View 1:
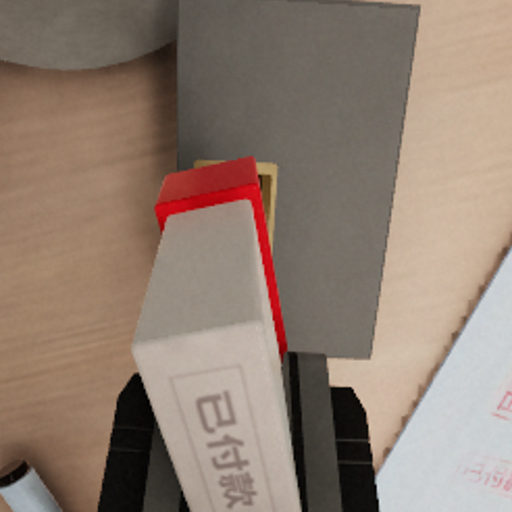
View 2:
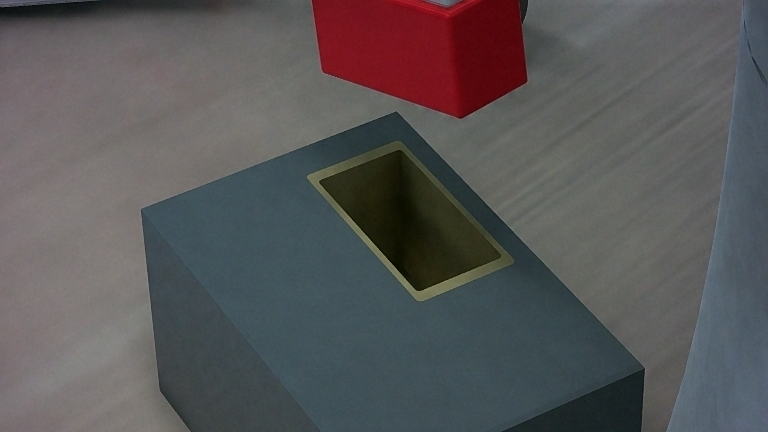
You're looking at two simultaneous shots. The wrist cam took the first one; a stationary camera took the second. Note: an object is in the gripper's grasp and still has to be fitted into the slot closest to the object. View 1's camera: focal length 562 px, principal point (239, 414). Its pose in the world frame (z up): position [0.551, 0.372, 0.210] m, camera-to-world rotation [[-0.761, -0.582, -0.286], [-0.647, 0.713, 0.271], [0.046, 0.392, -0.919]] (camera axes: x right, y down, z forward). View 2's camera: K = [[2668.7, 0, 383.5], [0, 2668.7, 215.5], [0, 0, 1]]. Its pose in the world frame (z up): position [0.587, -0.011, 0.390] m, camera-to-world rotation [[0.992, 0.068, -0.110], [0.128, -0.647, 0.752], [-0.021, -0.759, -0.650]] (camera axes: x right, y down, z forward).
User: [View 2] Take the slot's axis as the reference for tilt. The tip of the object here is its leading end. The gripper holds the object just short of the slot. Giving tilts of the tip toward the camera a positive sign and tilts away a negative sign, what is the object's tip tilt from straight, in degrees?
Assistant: +13°

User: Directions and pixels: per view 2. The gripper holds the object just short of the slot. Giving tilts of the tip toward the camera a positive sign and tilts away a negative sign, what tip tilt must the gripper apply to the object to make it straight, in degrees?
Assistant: -13°

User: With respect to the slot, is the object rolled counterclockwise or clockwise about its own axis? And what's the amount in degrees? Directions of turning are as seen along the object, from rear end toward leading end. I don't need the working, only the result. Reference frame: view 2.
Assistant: Counterclockwise, 14°

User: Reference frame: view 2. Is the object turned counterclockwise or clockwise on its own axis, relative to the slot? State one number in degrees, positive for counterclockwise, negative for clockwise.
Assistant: 14

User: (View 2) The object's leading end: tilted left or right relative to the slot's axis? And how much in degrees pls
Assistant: Right, 6°

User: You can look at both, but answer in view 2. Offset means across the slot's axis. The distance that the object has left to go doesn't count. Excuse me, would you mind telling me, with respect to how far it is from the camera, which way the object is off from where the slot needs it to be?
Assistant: Too near the camera

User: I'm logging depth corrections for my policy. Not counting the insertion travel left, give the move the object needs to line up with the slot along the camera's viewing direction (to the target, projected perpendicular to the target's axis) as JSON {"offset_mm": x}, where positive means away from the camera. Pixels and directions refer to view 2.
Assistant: {"offset_mm": 1.2}
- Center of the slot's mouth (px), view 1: (232, 248)
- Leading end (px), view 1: (228, 255)
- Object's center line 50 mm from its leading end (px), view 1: (228, 382)
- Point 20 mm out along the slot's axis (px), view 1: (235, 258)
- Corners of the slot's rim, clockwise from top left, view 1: (199, 170), (272, 174), (263, 318), (196, 316)
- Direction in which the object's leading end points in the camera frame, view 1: [-0.01, -0.60, 0.80]
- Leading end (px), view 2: (423, 78)
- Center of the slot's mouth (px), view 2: (408, 218)
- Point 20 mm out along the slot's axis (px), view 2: (407, 139)
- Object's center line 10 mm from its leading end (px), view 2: (417, 29)
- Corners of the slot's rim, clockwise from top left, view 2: (317, 181), (400, 148), (503, 256), (417, 292)
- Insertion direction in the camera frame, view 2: [0.02, 0.76, 0.65]
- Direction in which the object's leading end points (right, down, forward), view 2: [0.12, 0.88, 0.47]
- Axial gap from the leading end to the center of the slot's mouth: 35.5 mm
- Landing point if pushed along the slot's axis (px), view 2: (425, 221)
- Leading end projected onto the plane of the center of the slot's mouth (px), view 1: (225, 238)
